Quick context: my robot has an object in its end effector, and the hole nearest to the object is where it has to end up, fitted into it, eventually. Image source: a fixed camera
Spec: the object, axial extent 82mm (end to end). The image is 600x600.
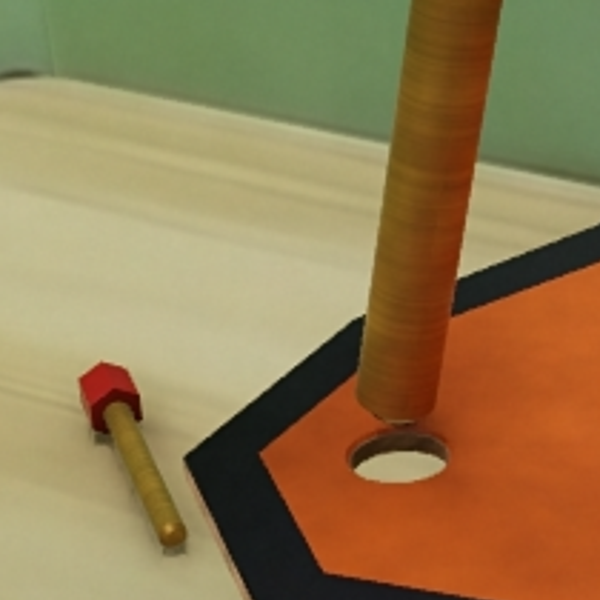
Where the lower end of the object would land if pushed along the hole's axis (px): (396, 442)
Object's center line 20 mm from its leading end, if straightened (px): (380, 224)
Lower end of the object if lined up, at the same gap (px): (397, 420)
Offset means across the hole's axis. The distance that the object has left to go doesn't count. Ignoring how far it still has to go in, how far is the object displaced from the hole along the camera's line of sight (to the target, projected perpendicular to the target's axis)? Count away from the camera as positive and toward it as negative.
+2.3 mm
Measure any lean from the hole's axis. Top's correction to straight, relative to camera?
5.9° away from the camera.
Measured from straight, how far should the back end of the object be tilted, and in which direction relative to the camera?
5.9°, away from the camera
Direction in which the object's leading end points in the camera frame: [-0.12, 0.84, 0.52]
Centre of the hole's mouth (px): (399, 454)
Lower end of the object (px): (393, 409)
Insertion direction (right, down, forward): [0.06, 0.90, 0.44]
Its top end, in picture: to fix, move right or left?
left
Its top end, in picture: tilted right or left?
right
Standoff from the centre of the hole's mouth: 3.8 mm
